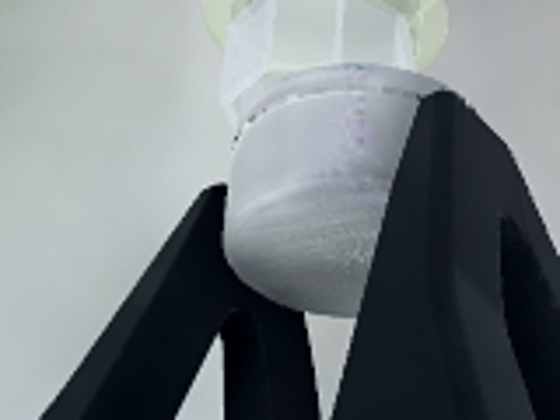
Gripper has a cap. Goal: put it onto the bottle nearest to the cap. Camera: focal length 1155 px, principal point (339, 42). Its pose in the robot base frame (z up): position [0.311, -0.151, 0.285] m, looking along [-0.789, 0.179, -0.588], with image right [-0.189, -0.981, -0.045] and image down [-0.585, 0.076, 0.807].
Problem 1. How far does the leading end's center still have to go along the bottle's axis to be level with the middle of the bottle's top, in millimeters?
4 mm
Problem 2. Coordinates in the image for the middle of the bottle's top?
(318, 115)
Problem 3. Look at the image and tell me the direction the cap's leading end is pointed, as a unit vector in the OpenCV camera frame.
[0.04, -0.75, 0.66]
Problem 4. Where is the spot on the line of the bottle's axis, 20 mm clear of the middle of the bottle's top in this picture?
(309, 263)
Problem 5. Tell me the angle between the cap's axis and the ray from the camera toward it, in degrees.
53.8°
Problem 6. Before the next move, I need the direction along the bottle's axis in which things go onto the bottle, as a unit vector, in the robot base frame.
[0.00, 0.00, -1.00]
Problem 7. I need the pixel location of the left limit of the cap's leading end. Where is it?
(234, 138)
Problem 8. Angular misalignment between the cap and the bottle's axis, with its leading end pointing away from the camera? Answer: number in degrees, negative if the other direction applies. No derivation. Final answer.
5.2
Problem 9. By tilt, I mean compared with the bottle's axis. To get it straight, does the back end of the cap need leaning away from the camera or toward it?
Away from the camera
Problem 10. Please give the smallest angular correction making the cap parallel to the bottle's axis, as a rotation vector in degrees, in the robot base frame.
[-1, -5, 0]
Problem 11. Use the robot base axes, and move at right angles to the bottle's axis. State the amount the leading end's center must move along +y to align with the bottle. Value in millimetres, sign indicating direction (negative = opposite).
5
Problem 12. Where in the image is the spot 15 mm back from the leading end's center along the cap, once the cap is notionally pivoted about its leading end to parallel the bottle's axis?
(355, 258)
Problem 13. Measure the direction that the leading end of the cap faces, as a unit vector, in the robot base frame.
[-0.09, 0.02, -1.00]
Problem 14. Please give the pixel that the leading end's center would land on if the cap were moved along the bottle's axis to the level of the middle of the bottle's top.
(361, 117)
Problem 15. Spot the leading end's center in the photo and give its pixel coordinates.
(360, 145)
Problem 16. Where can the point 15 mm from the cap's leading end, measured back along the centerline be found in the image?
(356, 252)
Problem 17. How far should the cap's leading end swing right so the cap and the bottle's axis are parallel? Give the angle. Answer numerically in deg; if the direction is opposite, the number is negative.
0.2
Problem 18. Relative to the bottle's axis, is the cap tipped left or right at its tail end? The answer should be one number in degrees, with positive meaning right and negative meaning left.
0.2
